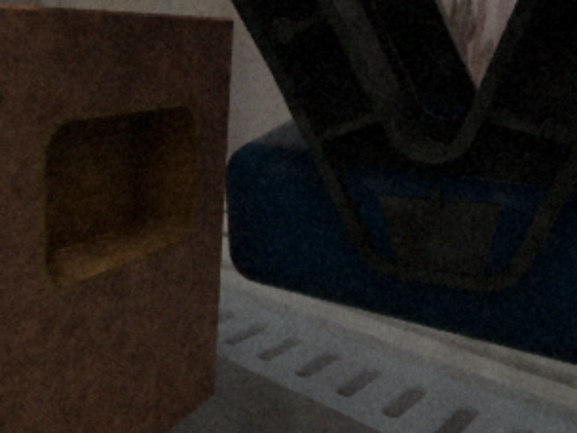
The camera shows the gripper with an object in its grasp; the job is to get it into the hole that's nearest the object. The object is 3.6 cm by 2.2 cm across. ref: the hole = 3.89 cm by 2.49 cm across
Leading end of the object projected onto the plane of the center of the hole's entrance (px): (190, 168)
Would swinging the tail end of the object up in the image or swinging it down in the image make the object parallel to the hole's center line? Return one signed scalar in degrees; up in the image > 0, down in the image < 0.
-1
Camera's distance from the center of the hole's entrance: 10.2 cm
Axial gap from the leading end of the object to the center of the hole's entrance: 15.6 mm
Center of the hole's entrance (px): (130, 188)
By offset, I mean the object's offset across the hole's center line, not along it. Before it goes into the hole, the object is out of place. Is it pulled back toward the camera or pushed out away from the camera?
Pushed out
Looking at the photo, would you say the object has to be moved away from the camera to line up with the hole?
No
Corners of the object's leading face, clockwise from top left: (215, 155), (309, 103), (310, 200), (222, 273)
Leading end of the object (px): (269, 181)
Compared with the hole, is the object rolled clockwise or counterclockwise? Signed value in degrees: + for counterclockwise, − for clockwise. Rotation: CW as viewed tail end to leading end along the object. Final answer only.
9
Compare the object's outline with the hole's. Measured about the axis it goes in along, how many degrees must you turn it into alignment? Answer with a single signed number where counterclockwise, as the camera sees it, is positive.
-9 degrees
